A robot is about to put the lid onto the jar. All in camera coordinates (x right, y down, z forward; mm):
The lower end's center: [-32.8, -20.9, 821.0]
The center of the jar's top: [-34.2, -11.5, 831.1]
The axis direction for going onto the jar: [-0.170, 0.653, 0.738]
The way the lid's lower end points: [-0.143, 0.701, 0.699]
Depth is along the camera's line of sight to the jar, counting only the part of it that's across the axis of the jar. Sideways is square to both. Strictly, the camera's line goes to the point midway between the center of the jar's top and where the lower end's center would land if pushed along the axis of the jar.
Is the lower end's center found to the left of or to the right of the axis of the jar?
Left
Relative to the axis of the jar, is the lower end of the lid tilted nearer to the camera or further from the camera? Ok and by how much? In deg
Nearer, 3°
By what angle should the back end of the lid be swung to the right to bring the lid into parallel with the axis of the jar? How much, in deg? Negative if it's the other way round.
2
